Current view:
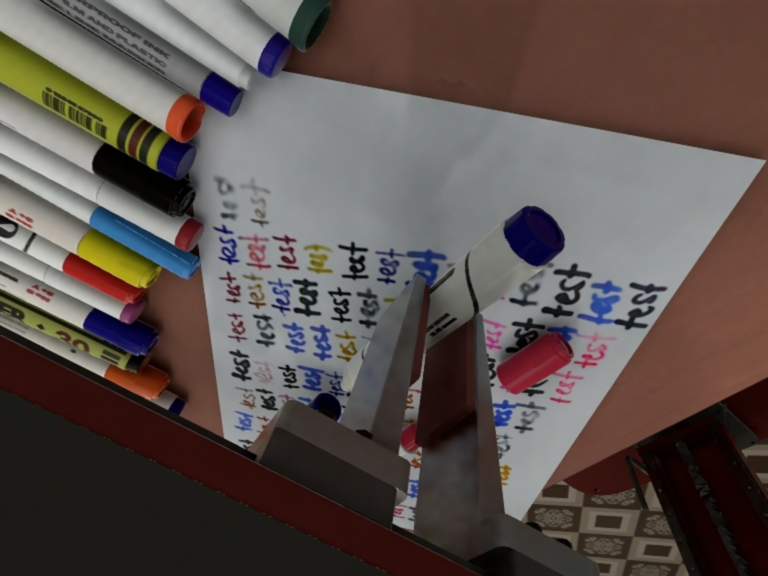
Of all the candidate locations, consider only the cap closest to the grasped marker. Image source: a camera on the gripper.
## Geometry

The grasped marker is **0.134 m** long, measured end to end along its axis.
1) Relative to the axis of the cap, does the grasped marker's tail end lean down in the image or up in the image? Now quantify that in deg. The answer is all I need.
0°
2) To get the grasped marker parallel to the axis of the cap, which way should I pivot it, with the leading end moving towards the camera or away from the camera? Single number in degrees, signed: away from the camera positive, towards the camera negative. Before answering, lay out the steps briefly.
Leading end at [340, 389]
50 mm back along its center line: [388, 351]
If it were straight, that would be at [406, 336]
The difference has a component of 19.5 px towards the camera
At about 1.43 px/mm, that's 19.5 / 1.43 = 13.6 mm
Its tail end leans asin(13.6 / 50) = 16° that way, so its leading end points away from the camera
=> -16
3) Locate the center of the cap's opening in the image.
[328, 406]
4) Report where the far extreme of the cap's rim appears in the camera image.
[336, 400]
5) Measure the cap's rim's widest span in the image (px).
27
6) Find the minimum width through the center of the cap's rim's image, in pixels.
20
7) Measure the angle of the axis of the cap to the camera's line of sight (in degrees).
42
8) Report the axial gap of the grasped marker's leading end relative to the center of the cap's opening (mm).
16.4
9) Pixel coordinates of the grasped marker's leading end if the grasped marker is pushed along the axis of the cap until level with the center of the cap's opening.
[323, 403]
